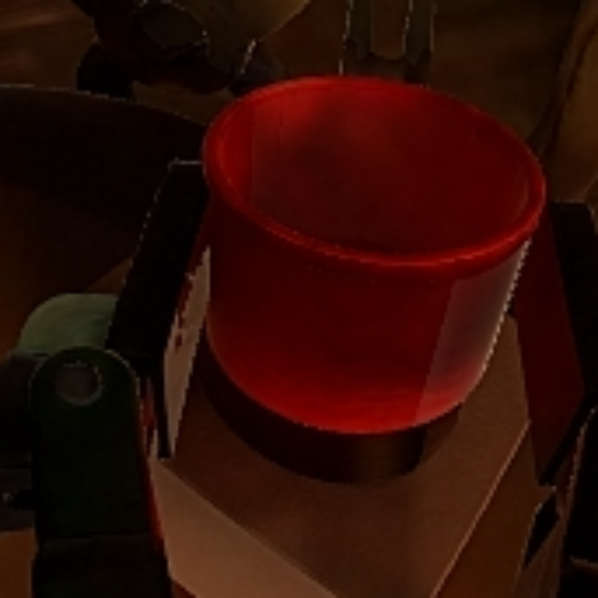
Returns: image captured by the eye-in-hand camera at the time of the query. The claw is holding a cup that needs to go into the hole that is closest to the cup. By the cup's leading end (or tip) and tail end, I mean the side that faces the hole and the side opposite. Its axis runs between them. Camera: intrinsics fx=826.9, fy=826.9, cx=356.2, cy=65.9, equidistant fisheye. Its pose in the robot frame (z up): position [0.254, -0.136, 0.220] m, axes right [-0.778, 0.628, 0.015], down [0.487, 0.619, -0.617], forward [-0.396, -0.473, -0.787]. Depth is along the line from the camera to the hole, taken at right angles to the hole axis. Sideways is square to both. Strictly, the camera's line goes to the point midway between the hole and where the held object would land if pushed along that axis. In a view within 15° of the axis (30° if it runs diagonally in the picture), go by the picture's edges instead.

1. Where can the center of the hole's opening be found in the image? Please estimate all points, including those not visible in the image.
[332, 355]
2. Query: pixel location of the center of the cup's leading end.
[348, 325]
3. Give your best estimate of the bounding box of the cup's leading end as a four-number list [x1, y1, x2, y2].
[205, 239, 488, 436]
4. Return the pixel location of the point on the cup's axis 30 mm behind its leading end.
[371, 184]
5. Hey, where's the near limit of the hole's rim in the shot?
[266, 458]
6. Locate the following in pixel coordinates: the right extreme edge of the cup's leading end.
[484, 372]
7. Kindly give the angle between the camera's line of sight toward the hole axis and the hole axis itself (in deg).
38.9 deg
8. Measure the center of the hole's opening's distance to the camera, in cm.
15.0 cm
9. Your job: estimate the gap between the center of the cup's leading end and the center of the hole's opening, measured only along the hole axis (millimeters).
7.8 mm
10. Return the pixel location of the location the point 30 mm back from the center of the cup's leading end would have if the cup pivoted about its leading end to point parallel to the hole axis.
[417, 212]
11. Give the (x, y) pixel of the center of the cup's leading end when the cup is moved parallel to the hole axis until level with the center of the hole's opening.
[333, 349]
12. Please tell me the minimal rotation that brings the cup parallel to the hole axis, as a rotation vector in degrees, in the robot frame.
[-14, -4, -7]
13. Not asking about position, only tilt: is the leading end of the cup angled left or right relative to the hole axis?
right
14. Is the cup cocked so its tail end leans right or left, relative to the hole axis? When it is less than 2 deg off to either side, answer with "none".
left
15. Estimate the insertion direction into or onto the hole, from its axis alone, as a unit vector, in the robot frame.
[0.43, 0.00, -0.90]
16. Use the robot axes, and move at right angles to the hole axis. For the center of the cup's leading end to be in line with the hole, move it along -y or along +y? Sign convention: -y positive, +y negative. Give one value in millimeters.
-0.9
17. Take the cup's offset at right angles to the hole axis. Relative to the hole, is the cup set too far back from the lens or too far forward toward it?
Too far back from the lens, 1.4 mm.
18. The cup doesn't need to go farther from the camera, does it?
No, it doesn't.
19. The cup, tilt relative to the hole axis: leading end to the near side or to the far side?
near side
